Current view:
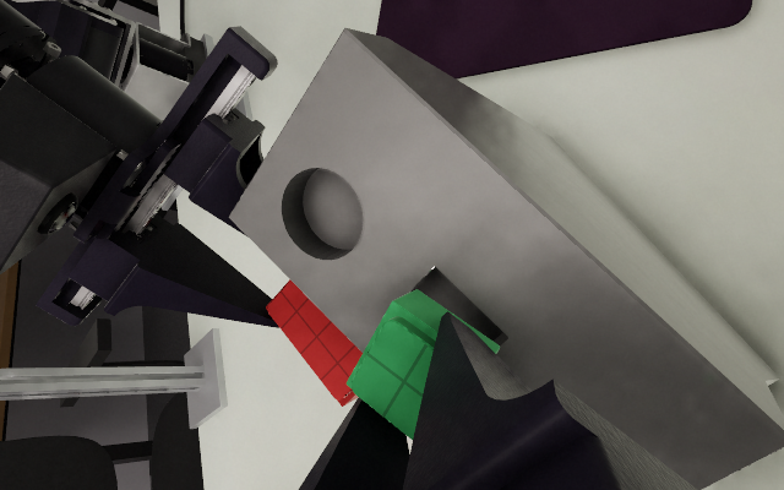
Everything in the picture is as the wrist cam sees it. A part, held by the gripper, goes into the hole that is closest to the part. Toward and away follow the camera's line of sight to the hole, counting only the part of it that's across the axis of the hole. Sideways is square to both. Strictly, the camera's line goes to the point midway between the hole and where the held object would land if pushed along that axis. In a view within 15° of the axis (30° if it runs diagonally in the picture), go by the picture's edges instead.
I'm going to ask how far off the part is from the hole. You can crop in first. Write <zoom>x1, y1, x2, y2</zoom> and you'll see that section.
<zoom>340, 180, 580, 420</zoom>
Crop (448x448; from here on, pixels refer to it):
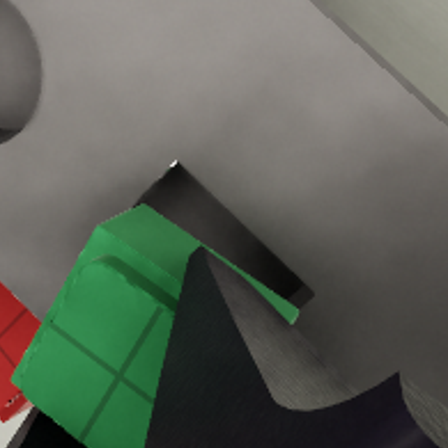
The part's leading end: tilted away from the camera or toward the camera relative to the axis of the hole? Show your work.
If it were straight, the part would be seen about 34° from end-on
It's seen about 26° from end-on
Its tail end leans 34 - 26 = 8° toward the camera, so its leading end points away from the camera
Final answer: away
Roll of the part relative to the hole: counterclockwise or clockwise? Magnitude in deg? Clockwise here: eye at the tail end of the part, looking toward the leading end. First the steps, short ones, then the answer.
Across its leading end, its midline runs from (99, 275) to (251, 385)
Matched to the hole, that would run from (111, 259) to (238, 400)
So it's rolled about 14° counterclockwise
Final answer: counterclockwise, 14 degrees
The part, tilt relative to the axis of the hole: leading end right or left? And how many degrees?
right, 6 degrees
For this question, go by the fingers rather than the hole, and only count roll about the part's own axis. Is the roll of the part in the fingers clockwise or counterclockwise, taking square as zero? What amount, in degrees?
counterclockwise, 16 degrees
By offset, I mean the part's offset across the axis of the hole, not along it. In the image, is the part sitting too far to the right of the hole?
Yes
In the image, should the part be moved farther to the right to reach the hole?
No
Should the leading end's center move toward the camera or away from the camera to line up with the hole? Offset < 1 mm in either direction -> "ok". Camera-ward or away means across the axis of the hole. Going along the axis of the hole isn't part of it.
ok
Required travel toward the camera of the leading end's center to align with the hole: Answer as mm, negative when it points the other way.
0.1
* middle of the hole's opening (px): (185, 282)
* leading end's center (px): (173, 328)
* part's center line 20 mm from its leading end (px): (129, 367)
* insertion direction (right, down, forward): [0.40, -0.27, 0.88]
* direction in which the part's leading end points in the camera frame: [0.41, -0.09, 0.91]
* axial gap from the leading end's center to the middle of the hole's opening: 14.2 mm
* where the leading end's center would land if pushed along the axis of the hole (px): (198, 293)
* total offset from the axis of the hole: 3.0 mm
